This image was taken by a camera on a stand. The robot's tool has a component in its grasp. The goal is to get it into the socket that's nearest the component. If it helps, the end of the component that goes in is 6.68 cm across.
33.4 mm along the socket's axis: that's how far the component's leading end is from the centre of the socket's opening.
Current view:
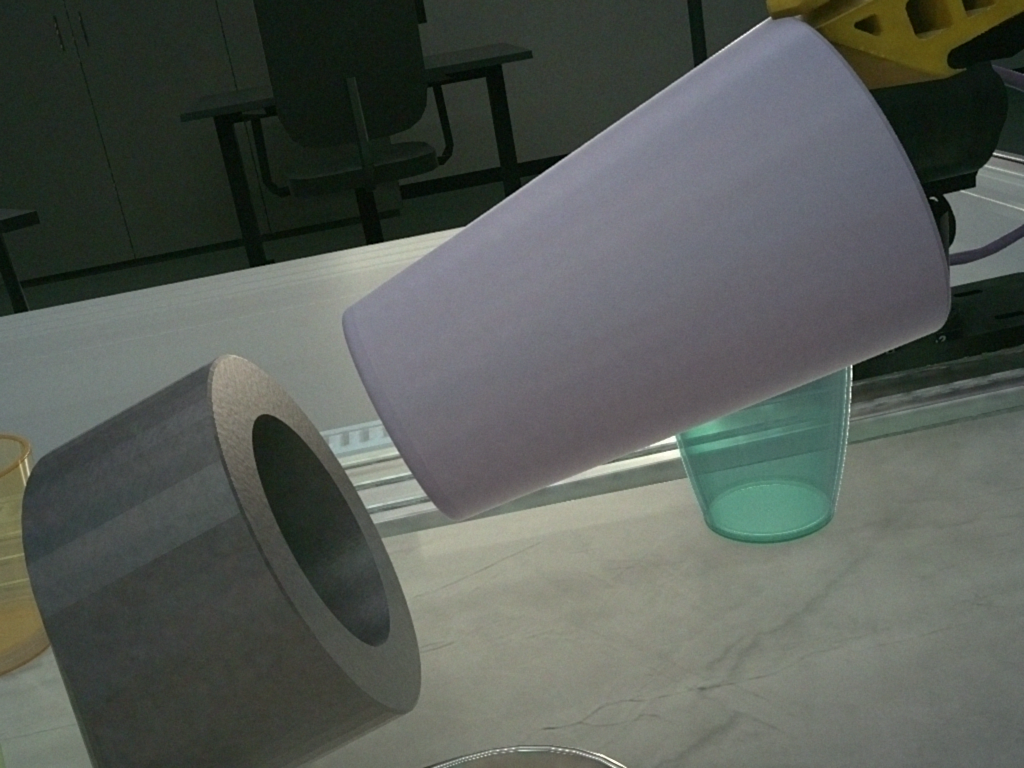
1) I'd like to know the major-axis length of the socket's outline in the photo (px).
260 px
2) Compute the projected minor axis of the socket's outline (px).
73 px
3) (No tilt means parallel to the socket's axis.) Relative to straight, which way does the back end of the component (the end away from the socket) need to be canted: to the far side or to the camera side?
Camera side
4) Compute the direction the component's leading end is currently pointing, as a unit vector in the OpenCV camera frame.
[-0.88, 0.47, 0.04]
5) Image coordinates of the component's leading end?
(399, 417)
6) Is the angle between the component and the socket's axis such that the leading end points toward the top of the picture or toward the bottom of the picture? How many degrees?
0 degrees
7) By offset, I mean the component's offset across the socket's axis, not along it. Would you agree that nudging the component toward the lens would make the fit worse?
Yes
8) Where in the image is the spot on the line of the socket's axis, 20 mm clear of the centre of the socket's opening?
(389, 492)
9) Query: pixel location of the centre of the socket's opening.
(324, 528)
